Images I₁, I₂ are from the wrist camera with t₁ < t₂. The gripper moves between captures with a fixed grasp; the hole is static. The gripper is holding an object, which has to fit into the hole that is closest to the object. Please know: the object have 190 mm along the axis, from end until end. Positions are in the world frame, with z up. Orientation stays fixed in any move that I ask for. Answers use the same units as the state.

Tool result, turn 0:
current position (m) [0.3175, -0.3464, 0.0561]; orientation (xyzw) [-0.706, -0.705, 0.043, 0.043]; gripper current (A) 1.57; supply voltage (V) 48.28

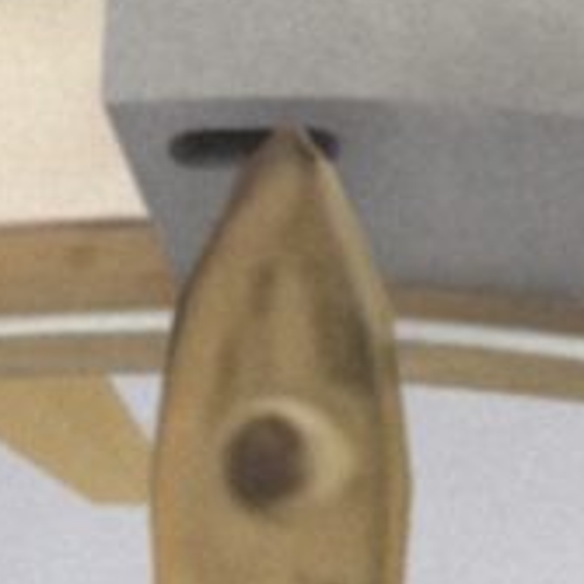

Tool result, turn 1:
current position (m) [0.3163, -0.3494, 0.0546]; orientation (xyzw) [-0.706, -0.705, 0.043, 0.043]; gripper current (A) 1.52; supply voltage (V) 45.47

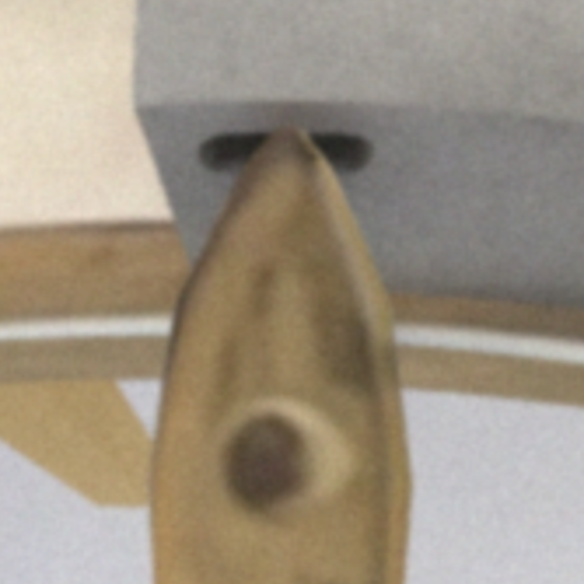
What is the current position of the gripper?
[0.3163, -0.3494, 0.0546]

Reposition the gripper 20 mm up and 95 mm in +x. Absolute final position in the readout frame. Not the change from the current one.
[0.4113, -0.3494, 0.0746]

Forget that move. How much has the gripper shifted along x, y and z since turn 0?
[-0.0012, -0.0030, -0.0015]
